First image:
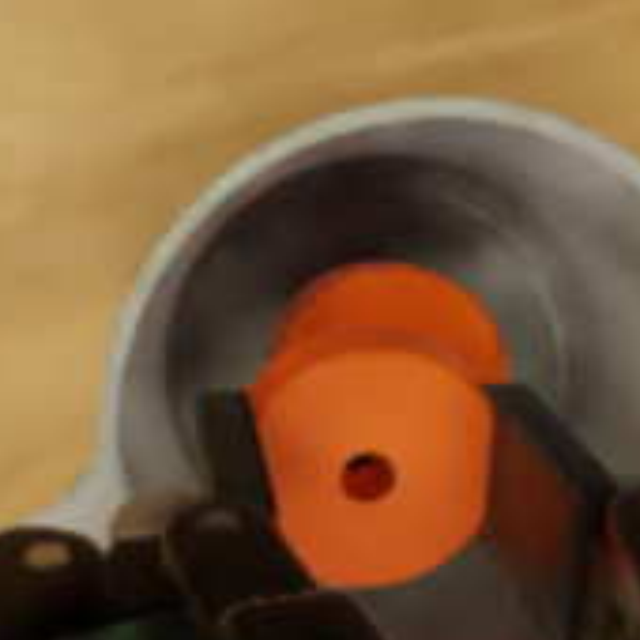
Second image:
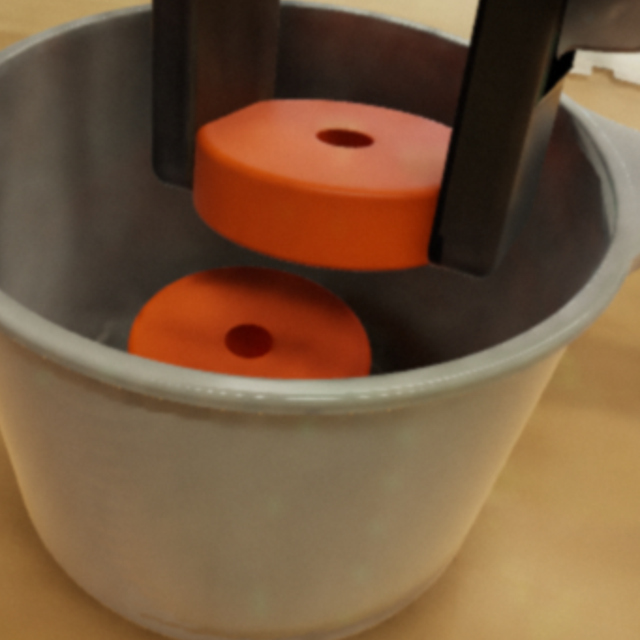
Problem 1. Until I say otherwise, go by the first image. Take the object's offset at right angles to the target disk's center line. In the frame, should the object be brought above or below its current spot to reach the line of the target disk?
Above

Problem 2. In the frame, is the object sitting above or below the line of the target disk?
Below

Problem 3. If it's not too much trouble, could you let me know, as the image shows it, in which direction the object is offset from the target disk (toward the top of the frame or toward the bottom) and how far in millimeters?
Toward the bottom of the frame, 4.7 mm

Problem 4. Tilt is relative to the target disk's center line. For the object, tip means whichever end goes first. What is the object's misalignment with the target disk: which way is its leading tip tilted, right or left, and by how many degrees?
Left, 6 degrees

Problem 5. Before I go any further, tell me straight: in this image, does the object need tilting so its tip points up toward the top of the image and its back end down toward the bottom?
No

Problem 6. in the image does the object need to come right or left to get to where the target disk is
right

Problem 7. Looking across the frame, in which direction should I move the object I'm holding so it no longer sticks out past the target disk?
To the right.
